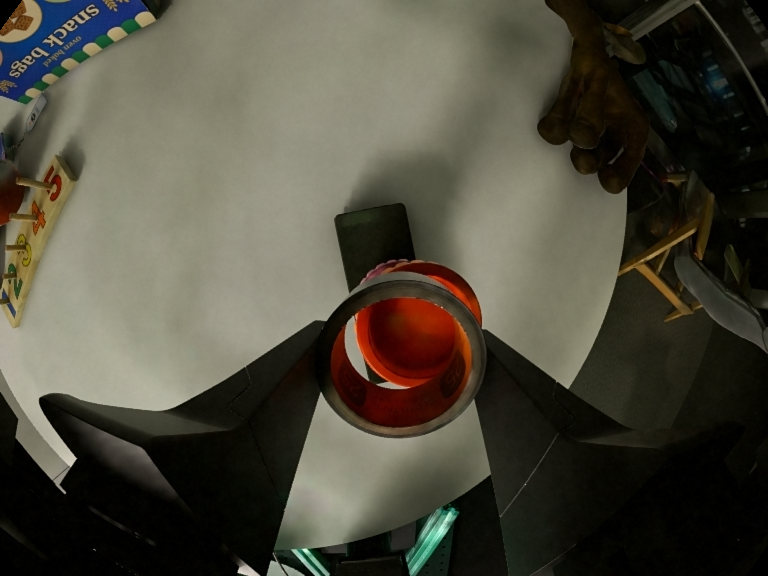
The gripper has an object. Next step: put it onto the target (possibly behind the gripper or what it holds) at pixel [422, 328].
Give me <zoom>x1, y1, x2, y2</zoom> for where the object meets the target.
<zoom>200, 170, 510, 480</zoom>
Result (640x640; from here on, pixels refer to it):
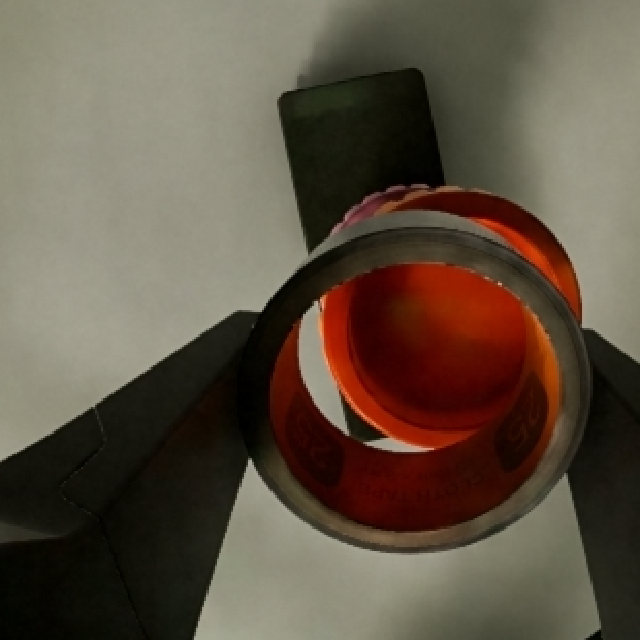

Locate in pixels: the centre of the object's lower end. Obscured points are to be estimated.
(413, 349)

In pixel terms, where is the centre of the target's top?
(459, 327)

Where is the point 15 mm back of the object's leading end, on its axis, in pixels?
(416, 380)

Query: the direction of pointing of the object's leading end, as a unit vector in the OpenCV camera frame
[0.02, -0.14, 0.99]

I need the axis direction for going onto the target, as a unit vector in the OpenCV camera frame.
[-0.10, -0.10, 0.99]

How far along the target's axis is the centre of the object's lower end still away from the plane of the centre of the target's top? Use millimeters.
11.7 mm

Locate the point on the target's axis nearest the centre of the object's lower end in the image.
(474, 343)

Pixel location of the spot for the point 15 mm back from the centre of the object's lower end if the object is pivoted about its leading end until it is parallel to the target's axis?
(429, 376)

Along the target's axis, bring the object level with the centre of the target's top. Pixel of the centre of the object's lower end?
(403, 332)

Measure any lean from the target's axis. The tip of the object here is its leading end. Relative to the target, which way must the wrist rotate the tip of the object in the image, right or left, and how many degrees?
Left, 7 degrees

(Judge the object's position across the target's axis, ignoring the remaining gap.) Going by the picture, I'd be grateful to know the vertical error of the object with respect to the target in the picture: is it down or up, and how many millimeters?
Down, 0.7 mm

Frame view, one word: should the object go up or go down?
up

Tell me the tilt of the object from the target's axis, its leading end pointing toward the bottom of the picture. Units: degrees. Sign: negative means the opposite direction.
-2

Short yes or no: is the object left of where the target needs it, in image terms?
Yes

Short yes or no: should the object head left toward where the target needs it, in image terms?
No
